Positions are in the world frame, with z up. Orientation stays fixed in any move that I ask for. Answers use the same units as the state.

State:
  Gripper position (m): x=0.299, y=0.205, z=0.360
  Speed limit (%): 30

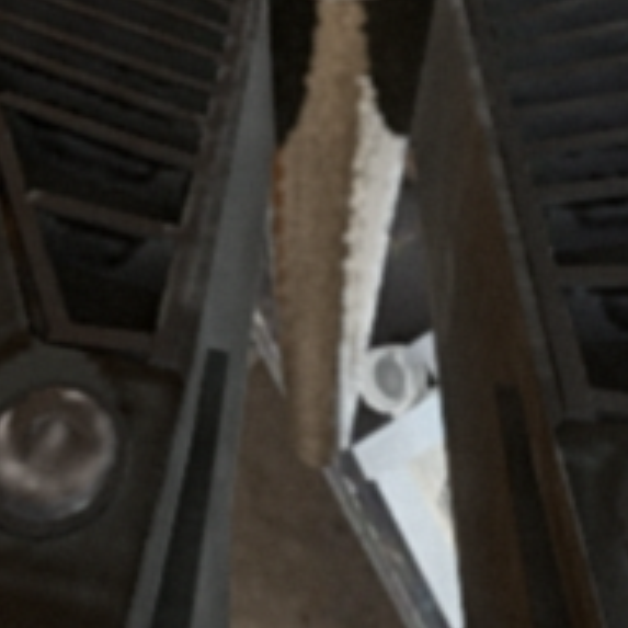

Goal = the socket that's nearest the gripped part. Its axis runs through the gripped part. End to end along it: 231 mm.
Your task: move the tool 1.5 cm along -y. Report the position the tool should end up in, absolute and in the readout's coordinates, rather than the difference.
x=0.299, y=0.190, z=0.360
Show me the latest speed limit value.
30%
